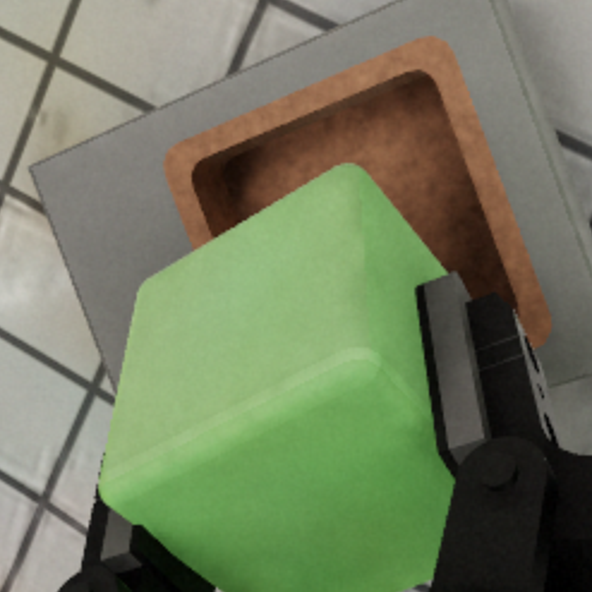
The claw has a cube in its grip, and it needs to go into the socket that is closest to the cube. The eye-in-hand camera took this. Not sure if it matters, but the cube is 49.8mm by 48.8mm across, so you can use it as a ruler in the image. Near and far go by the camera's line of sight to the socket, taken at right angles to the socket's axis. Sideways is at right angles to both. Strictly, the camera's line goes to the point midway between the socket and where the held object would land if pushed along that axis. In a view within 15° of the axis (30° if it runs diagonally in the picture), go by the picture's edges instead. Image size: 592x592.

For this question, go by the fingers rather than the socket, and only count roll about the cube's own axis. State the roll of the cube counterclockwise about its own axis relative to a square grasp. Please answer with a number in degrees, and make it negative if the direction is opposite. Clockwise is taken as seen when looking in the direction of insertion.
9
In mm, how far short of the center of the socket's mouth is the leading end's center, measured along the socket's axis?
18 mm
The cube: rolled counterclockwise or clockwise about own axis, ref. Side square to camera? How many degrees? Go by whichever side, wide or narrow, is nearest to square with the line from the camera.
Counterclockwise, 35 deg
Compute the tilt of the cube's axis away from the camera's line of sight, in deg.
40 deg
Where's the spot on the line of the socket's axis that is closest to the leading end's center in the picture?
(324, 252)
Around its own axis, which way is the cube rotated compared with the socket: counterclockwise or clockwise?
Counterclockwise
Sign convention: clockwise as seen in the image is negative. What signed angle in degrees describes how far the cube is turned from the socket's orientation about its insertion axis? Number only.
9
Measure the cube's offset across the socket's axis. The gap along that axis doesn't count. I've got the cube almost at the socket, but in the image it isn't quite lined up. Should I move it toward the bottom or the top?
top
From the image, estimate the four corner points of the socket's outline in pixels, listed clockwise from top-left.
(185, 165), (428, 62), (525, 325), (275, 405)
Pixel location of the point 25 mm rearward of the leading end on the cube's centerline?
(316, 398)
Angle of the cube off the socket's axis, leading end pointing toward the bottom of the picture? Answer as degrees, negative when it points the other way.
-35
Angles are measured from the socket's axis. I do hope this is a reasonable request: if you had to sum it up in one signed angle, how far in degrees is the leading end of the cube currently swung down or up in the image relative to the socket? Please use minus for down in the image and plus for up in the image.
+35°
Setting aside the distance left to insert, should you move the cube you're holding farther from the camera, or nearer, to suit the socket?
Nearer
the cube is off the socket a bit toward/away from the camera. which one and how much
away, 6 mm
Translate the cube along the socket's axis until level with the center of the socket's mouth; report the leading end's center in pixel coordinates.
(340, 289)
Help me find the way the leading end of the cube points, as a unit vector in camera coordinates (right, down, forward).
[0.01, -0.63, 0.77]
